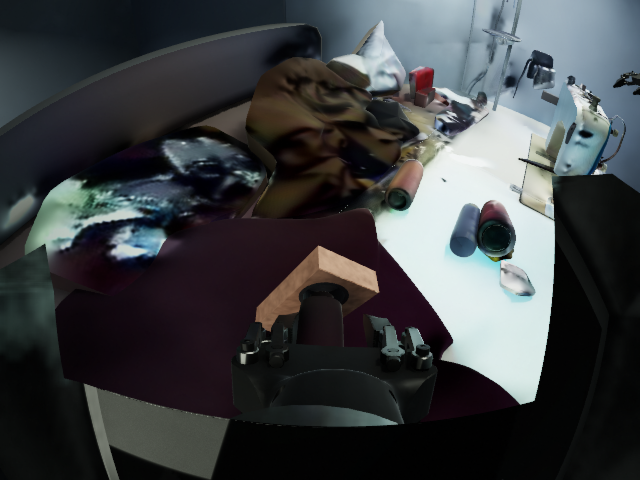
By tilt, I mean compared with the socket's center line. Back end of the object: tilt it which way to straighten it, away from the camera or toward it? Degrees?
Toward the camera, 3°
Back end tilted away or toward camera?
away
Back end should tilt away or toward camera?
toward
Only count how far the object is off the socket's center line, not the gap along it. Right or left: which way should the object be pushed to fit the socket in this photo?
It should be pushed to the right.
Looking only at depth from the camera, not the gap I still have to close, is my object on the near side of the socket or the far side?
It's on the near side.
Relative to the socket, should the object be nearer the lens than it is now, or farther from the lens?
Farther
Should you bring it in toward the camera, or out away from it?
Out away from it
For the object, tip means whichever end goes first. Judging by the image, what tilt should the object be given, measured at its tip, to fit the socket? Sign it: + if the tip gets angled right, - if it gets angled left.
-4°
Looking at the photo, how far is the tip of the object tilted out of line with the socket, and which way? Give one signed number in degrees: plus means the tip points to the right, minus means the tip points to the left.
4°
